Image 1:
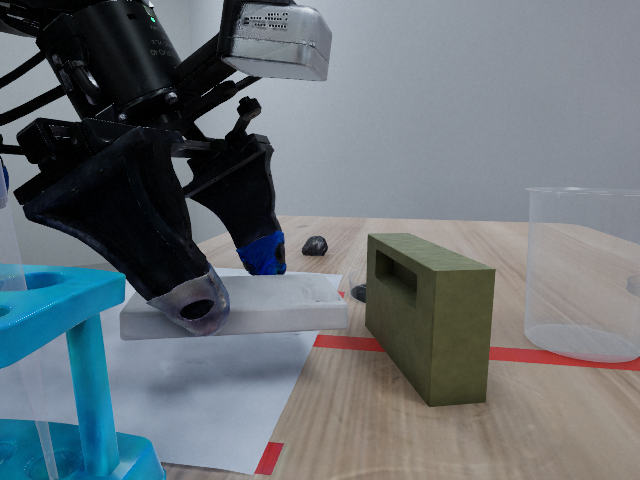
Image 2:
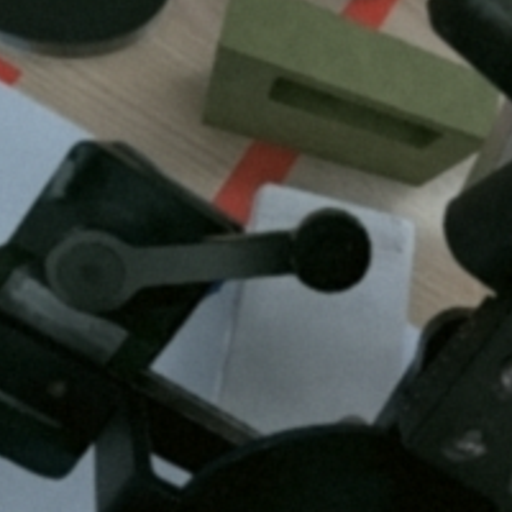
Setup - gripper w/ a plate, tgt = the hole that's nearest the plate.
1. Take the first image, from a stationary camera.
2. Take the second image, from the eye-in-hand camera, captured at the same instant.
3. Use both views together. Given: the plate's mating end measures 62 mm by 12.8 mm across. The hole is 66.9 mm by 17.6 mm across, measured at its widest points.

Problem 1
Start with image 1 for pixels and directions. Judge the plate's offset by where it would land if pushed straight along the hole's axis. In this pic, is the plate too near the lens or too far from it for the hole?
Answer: Too far
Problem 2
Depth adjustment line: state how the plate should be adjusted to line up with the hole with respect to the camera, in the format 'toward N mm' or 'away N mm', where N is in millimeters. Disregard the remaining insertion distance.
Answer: toward 1.5 mm
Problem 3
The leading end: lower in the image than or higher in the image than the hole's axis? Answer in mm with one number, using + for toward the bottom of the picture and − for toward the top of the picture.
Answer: 10.9
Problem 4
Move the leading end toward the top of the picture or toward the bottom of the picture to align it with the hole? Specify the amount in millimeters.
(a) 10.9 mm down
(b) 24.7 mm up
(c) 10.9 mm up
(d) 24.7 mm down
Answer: c
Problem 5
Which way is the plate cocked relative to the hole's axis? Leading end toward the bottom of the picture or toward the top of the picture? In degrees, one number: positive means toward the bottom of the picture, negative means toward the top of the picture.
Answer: 0.2
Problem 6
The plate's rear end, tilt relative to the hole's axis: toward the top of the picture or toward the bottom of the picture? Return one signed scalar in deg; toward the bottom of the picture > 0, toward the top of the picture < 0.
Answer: -0.2
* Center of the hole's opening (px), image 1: (393, 275)
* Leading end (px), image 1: (335, 298)
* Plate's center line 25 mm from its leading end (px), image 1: (289, 300)
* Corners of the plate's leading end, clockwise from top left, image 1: (325, 273), (349, 304), (349, 329), (324, 293)
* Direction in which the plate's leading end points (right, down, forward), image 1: [0.98, -0.01, 0.18]
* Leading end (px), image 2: (339, 204)
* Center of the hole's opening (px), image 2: (358, 116)
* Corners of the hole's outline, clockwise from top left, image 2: (277, 75), (445, 133), (423, 150), (266, 98)
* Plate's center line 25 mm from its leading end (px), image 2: (330, 267)
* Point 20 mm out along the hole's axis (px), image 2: (350, 164)
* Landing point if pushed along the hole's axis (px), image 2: (351, 129)
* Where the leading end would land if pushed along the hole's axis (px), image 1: (393, 295)
